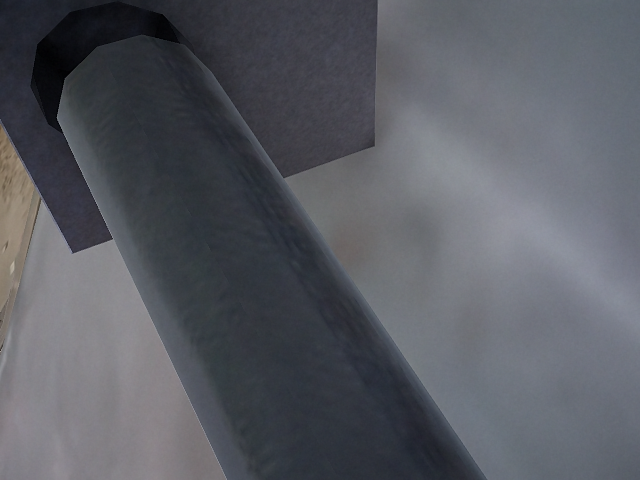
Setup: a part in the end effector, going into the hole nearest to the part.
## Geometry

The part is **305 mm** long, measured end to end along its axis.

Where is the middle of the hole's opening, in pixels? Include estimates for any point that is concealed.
(120, 84)
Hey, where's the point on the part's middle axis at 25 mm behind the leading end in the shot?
(185, 186)
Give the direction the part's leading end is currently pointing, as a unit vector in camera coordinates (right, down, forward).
[-0.48, -0.70, 0.53]
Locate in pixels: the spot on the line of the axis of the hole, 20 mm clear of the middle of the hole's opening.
(143, 140)
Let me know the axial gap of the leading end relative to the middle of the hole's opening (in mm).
11 mm
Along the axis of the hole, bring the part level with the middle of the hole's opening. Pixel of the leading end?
(128, 81)
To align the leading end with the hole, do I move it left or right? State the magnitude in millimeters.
left, 2 mm
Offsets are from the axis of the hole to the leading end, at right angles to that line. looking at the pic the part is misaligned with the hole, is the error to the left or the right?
to the right
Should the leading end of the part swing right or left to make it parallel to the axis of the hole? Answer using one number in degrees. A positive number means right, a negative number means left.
4
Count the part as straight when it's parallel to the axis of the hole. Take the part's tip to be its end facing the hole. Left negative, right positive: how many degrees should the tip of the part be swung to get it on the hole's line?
4°
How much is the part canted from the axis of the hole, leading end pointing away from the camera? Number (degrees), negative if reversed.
-2
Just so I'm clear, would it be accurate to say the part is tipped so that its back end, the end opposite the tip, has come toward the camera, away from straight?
No
